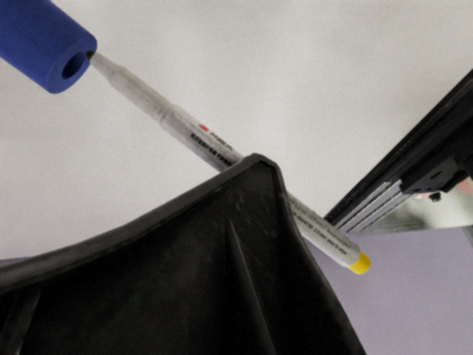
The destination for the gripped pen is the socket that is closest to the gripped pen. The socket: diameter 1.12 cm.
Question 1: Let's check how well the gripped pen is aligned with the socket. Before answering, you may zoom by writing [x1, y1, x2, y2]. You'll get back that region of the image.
[50, 0, 190, 140]
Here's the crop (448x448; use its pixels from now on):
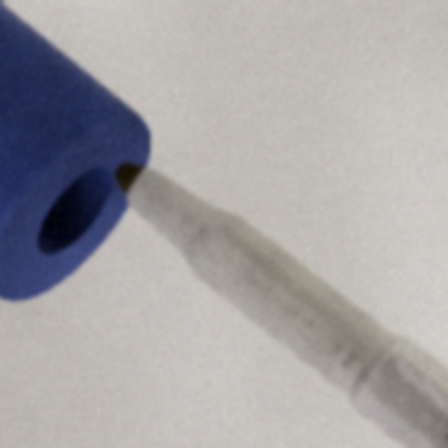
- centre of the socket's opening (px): (76, 211)
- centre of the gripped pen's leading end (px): (119, 168)
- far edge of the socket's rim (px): (93, 222)
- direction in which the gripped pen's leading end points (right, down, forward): [-0.77, -0.59, -0.23]
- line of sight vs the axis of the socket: 70.5°
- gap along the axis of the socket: 2.4 mm
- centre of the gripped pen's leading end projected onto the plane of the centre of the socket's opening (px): (97, 151)
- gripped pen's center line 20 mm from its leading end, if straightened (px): (286, 301)
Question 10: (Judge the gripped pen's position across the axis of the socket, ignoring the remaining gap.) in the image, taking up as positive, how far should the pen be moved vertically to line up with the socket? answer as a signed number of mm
-6.2 mm
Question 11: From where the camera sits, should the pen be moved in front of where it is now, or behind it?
behind
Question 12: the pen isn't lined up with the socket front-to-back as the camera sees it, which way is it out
forward, toward the camera
